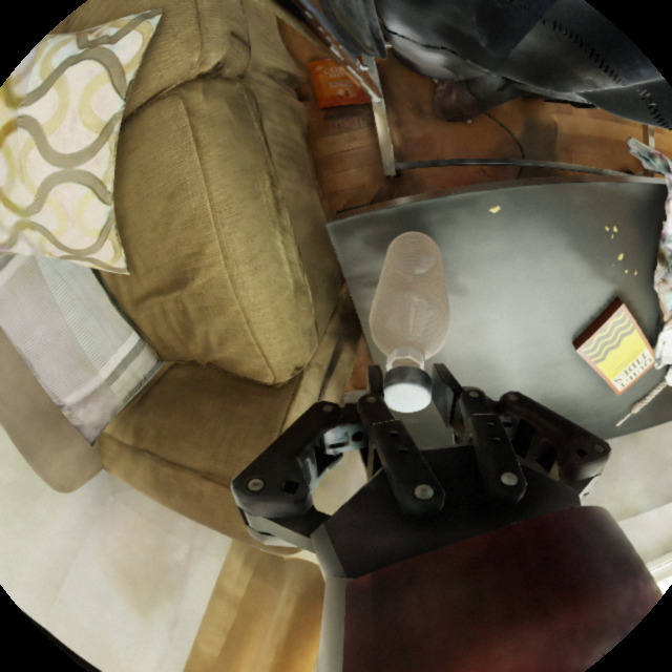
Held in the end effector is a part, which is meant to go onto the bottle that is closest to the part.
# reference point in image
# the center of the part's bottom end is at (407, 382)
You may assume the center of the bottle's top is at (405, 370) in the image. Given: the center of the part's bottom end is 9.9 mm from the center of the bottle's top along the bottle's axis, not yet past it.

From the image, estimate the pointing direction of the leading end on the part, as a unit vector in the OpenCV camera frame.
[0.24, -0.67, 0.71]
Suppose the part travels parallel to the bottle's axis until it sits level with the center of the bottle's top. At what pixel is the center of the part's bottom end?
(408, 370)
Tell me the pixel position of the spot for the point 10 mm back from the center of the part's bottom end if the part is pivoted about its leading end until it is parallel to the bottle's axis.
(405, 394)
